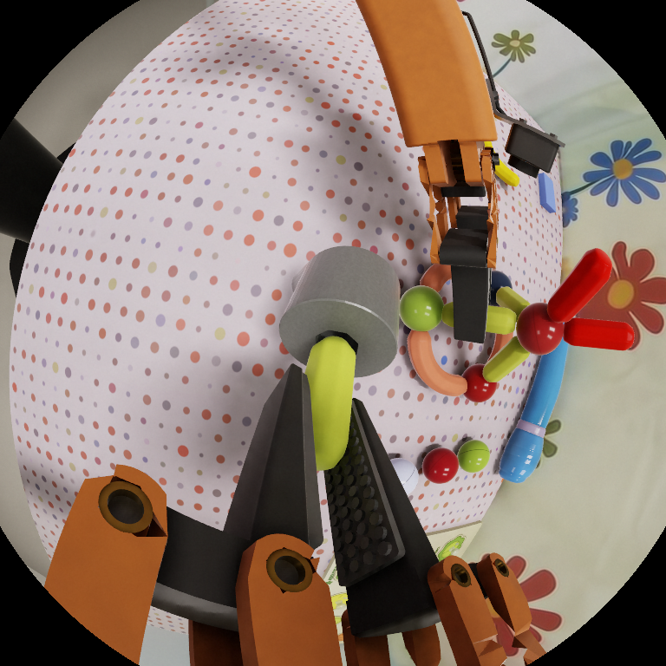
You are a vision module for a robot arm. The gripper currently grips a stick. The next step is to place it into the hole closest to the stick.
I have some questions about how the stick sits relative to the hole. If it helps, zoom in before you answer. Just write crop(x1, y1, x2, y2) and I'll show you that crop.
crop(200, 290, 420, 510)
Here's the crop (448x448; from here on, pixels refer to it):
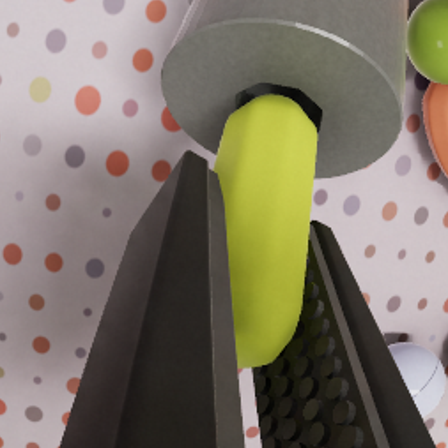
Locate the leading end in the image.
(274,116)
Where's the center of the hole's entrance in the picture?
(277,113)
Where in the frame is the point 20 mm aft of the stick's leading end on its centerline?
(261,186)
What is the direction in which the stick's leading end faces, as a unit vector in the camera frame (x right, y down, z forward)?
[0.12, -0.59, 0.80]
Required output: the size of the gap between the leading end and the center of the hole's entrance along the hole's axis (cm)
0.22 cm
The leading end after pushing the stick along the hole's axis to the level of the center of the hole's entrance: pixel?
(276,108)
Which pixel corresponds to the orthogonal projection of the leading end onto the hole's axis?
(275,121)
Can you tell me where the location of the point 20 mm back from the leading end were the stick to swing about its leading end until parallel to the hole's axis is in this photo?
(253,199)
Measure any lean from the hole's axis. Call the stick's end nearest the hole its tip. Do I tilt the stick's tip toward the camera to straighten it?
Yes.
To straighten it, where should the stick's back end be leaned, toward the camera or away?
It should be leaned away from the camera.
